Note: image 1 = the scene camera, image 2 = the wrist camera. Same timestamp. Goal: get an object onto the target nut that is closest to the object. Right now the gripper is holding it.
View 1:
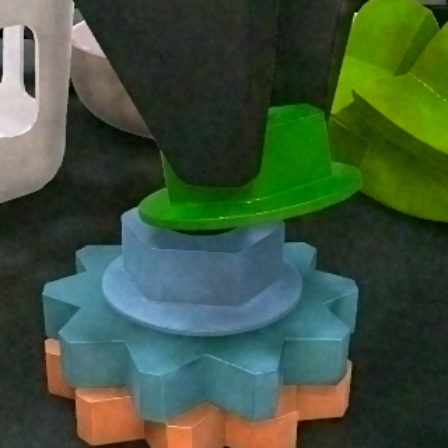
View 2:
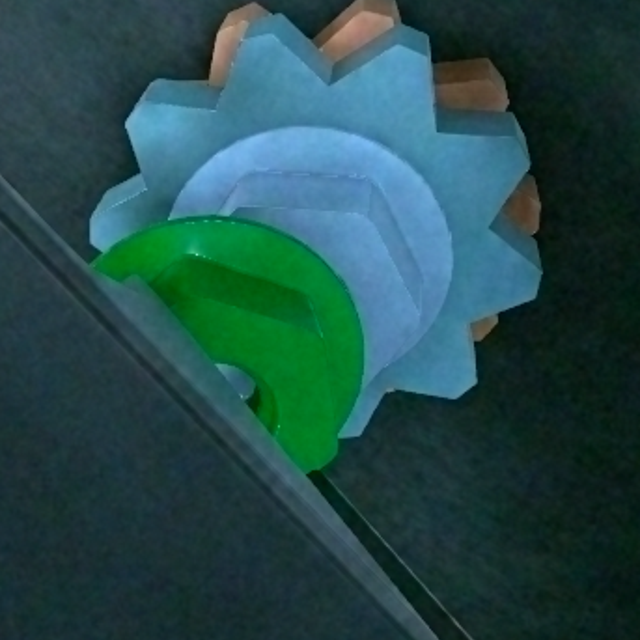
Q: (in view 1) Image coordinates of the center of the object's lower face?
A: (248, 199)
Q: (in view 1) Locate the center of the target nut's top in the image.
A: (202, 218)
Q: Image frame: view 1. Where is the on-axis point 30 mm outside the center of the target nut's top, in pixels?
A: (203, 34)
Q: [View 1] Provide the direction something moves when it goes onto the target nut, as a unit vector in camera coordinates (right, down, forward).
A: [0.02, 0.91, 0.40]
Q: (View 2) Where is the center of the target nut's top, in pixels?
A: (293, 311)
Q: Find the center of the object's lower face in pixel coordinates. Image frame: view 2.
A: (204, 361)
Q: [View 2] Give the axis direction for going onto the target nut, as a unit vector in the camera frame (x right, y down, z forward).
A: [0.23, -0.54, 0.81]
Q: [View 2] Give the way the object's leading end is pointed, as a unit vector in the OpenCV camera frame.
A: [0.01, -0.47, 0.88]
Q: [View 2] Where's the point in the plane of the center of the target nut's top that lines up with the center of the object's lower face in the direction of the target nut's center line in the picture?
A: (213, 334)
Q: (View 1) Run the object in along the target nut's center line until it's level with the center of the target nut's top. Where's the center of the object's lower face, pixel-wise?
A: (247, 235)
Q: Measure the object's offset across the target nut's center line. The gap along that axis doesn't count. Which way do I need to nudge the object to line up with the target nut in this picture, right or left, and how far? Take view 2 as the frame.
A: Right, 7.9 mm
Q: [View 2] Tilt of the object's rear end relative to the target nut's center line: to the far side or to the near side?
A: near side
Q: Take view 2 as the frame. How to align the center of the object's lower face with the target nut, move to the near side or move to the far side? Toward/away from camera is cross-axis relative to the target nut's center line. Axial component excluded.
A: near side
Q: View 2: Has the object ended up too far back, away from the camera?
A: Yes
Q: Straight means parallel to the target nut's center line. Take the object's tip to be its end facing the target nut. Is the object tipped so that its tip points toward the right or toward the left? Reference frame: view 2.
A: Its tip points toward the left.
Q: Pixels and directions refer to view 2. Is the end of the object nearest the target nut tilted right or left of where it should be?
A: left
